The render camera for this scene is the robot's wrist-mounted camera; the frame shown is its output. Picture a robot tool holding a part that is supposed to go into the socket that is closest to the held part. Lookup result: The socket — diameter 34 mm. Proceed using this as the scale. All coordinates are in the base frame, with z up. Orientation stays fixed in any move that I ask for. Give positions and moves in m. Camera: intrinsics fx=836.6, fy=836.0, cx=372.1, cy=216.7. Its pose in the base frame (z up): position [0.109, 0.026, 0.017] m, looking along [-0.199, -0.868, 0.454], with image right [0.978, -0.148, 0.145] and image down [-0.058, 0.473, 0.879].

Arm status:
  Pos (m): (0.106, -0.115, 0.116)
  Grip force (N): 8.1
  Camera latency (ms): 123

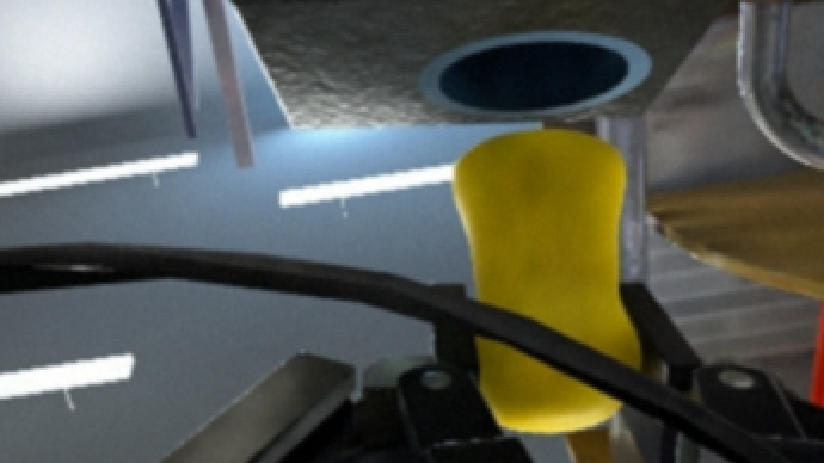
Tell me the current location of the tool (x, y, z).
(0.106, -0.115, 0.116)
